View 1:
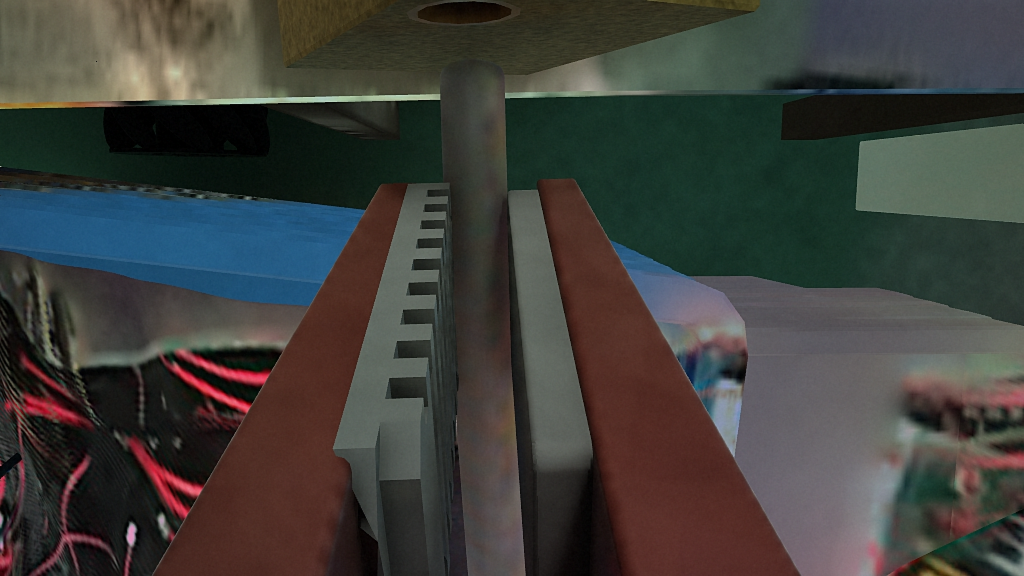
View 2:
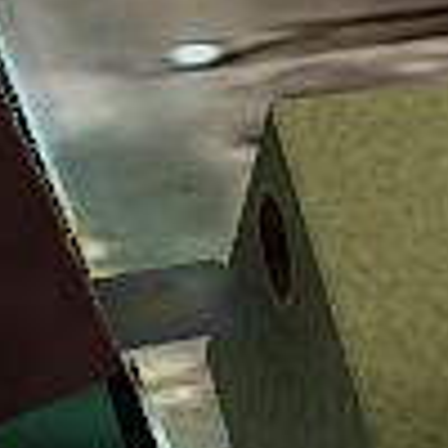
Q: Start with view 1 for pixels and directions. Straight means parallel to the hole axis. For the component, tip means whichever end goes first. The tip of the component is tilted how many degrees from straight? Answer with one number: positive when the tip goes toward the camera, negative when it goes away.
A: +5°
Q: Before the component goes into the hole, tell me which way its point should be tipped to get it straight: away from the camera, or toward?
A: Away
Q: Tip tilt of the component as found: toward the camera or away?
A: As found, the tip is tilted 5° toward the camera.
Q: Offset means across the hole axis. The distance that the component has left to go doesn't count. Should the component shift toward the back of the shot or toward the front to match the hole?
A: Toward the front
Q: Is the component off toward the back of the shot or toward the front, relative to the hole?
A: Toward the back
